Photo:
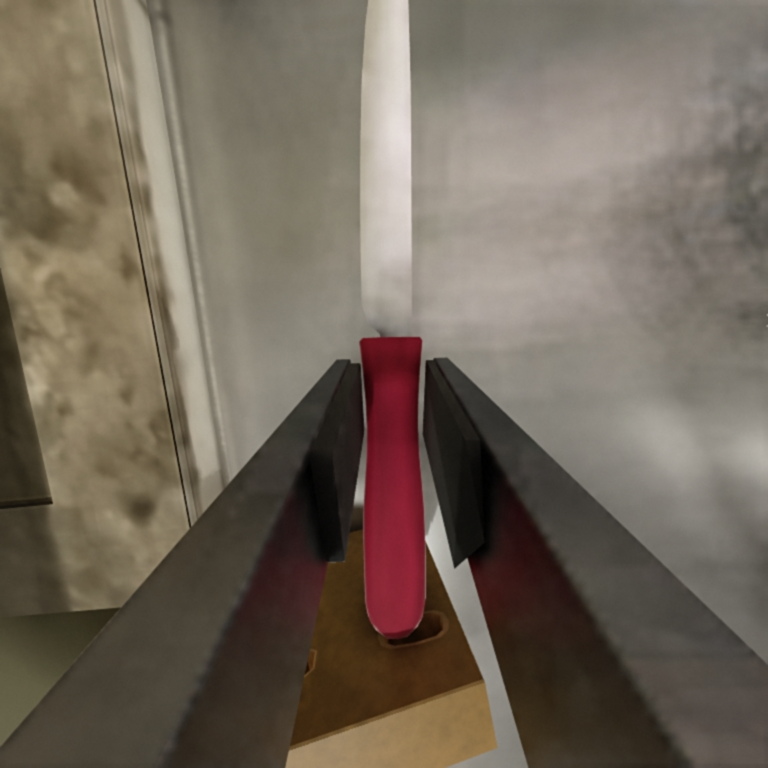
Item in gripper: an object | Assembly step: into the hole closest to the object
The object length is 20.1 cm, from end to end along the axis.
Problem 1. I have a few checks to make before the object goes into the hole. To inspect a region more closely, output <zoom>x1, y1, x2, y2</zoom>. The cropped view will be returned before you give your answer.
<zoom>230, 390, 540, 700</zoom>
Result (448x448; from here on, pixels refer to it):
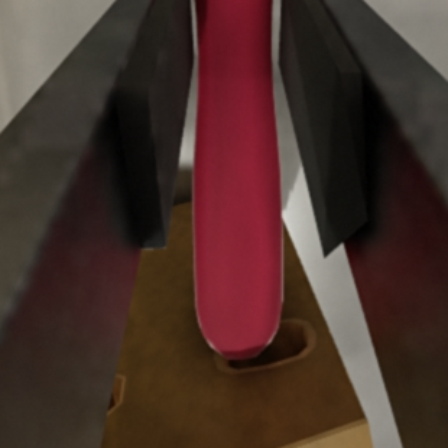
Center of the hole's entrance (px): (264, 344)
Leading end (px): (240, 349)
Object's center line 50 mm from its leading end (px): (237, 157)
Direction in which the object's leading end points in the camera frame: [0.02, 0.99, 0.15]
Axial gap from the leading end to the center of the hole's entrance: 4.0 mm
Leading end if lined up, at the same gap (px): (261, 329)
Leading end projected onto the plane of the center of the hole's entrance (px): (243, 365)
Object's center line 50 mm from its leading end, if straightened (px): (197, 151)
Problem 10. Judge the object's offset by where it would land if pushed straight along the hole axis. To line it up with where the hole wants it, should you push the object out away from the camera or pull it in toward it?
Push out
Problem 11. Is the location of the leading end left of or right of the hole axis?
Left
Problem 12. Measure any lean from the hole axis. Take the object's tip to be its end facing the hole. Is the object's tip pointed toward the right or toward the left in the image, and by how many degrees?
Toward the left, 10°
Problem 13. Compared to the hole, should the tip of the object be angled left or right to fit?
Right.
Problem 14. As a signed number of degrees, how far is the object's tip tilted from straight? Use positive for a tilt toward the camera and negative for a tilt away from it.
-6°
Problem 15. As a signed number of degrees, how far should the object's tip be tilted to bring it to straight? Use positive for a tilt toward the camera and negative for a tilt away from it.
+6°
